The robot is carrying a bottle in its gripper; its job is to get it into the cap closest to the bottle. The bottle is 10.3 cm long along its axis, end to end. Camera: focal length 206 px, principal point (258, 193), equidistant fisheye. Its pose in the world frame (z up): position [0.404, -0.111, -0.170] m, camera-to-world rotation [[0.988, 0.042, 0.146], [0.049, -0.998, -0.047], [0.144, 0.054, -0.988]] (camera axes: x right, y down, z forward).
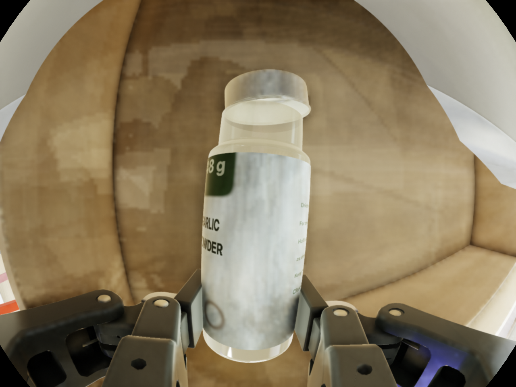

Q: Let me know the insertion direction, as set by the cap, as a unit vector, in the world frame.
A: [-0.10, 0.99, 0.00]

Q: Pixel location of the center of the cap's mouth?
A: (267, 113)

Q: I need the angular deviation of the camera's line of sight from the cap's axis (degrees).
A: 72°

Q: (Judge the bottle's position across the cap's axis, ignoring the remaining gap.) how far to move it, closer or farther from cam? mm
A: farther, 4 mm

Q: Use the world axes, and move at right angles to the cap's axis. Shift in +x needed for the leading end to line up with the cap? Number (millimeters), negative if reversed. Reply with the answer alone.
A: +3

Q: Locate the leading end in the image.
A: (262, 119)

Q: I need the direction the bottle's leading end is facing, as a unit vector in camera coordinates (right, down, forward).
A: [0.07, -1.00, 0.04]

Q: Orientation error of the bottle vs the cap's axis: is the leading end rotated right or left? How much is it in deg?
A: right, 7°

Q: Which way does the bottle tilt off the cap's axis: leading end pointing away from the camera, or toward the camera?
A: away

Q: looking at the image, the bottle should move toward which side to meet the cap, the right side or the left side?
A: the right side

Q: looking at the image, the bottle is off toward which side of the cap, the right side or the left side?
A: the left side

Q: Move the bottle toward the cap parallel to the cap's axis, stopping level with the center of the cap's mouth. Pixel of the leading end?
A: (261, 111)

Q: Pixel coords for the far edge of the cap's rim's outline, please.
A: (267, 124)

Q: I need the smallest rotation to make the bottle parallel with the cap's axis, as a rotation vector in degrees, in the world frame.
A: [5, 1, 8]

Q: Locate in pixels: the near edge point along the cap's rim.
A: (267, 97)
